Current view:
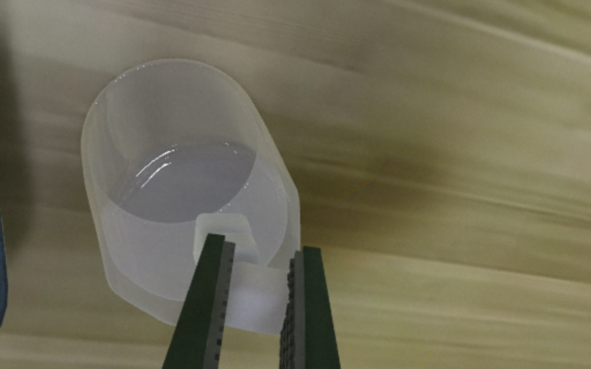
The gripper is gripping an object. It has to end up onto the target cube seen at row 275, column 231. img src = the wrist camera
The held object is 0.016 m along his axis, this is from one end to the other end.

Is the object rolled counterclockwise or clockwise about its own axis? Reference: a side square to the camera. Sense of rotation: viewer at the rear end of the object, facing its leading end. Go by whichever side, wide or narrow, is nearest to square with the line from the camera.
clockwise
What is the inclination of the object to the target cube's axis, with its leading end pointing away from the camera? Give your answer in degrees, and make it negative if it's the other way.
+5
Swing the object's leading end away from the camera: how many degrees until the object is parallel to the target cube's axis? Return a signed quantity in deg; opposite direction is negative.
-5
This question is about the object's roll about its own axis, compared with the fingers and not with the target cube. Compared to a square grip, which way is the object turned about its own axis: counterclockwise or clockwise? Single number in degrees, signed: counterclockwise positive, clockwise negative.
-5
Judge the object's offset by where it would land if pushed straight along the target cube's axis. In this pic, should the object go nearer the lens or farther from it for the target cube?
Nearer
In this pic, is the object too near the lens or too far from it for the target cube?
Too far
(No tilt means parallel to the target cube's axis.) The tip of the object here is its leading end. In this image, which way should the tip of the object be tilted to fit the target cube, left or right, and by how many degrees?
Left, 14 degrees
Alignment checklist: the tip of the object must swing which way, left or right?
left
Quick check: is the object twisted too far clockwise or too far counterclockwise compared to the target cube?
clockwise
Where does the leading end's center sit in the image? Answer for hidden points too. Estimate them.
(257, 281)
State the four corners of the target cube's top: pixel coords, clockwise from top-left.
(208, 251), (260, 252), (253, 298), (202, 299)
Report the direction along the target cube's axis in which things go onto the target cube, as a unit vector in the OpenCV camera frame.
[-0.27, -0.38, 0.88]
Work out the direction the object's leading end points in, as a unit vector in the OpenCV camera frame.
[-0.02, -0.38, 0.92]
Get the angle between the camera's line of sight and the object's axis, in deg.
31
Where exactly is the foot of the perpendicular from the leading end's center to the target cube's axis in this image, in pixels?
(234, 284)
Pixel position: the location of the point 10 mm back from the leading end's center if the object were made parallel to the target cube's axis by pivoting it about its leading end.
(265, 301)
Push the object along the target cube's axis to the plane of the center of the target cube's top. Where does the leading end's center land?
(254, 273)
